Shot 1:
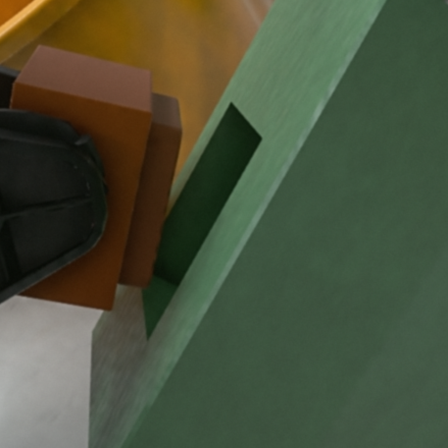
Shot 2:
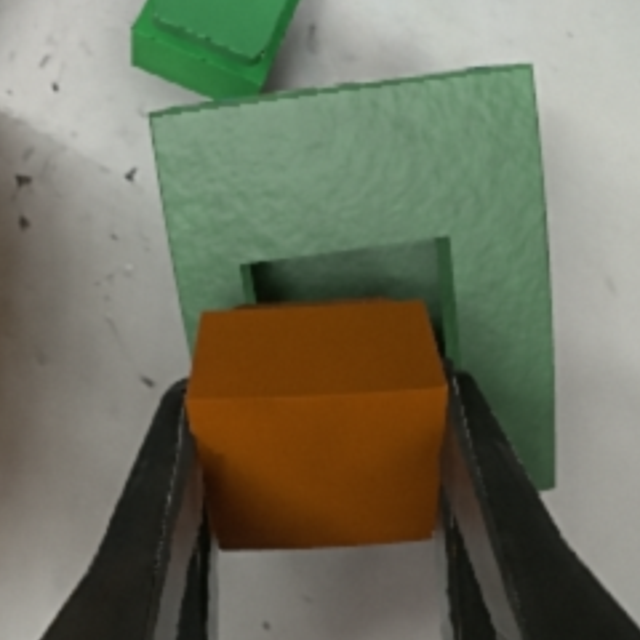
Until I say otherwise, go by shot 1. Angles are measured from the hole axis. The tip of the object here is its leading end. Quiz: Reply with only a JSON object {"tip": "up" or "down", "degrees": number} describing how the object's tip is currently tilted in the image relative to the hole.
{"tip": "up", "degrees": 16}

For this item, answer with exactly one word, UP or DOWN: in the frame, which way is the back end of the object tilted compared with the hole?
DOWN

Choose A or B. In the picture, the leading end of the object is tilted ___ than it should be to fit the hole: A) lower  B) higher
B

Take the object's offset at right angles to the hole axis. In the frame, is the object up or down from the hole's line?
It's up from the line in the frame.

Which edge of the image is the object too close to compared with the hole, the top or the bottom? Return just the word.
top

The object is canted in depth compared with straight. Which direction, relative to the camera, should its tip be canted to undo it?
Away from the camera

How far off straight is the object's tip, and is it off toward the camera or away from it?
5°, toward the camera

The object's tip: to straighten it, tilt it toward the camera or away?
Away, by 5°.

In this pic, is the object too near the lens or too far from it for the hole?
Too far
